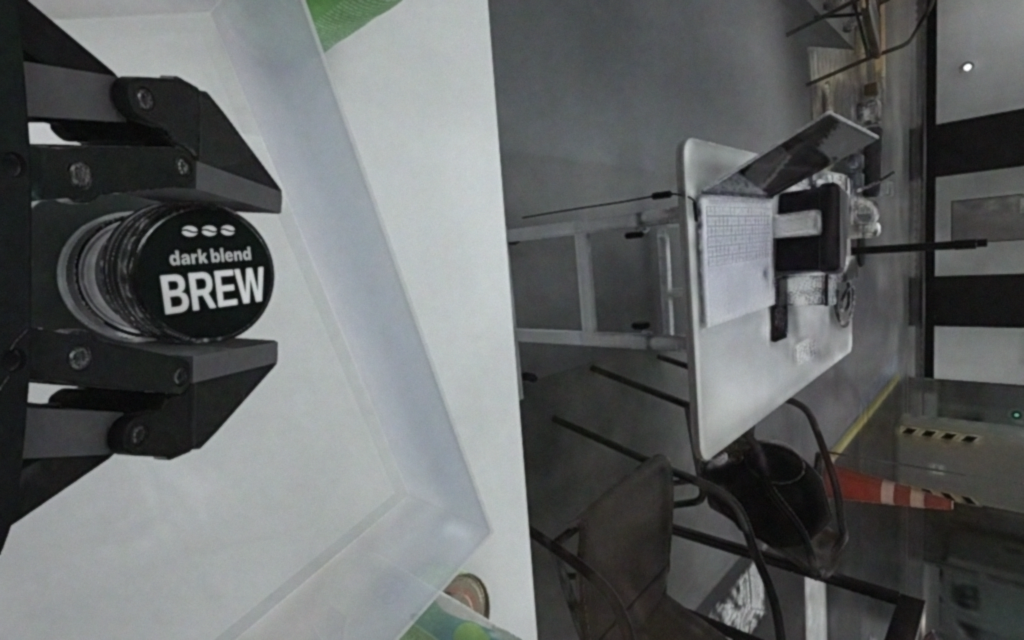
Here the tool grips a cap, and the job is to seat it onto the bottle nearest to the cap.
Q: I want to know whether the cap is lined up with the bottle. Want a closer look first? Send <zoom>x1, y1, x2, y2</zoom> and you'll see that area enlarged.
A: <zoom>50, 130, 280, 360</zoom>
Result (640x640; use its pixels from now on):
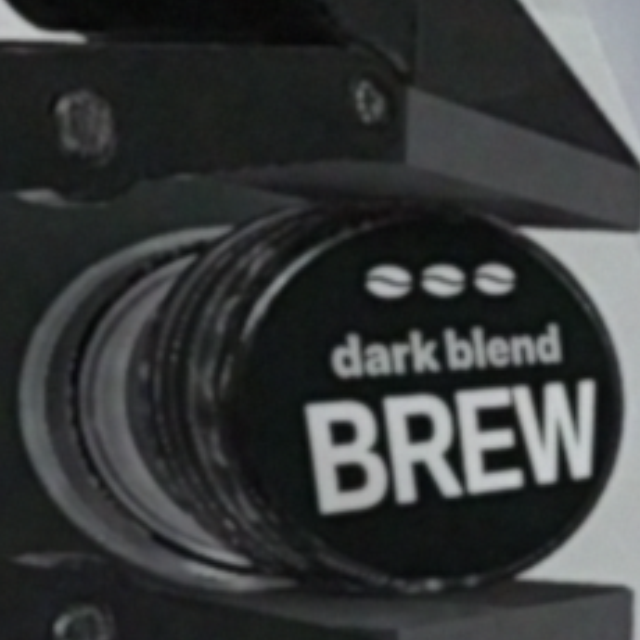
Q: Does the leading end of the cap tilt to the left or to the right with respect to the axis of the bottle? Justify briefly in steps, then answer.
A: Leading end at (360, 397)
10 mm back along its center line: (409, 399)
If it were straight, that would be at (392, 393)
The difference has a component of 17.1 px to the right
At about 11.58 px/mm, that's 17.1 / 11.58 = 1.5 mm
Its rear end leans asin(1.5 / 10) = 9° that way, so its leading end points to the left
Answer: Left
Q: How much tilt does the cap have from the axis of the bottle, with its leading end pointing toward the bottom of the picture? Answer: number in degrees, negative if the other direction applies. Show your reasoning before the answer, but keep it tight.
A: Leading end at (360, 397)
10 mm back along its center line: (409, 399)
If it were straight, that would be at (392, 393)
The difference has a component of 5.5 px toward the bottom of the picture
At about 10.38 px/mm, that's 5.5 / 10.38 = 0.5 mm
Its rear end leans asin(0.5 / 10) = 3° that way, so its leading end points toward the top of the picture
Answer: -3
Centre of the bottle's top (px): (321, 402)
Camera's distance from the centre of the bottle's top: 19.0 cm
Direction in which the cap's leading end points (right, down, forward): [-0.82, -0.07, 0.56]
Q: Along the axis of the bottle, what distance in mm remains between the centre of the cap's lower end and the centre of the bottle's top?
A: Can't tell exactly when looking along the axis: about 2 to 22 mm. A look from the side would settle it.
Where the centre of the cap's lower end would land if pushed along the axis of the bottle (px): (321, 402)
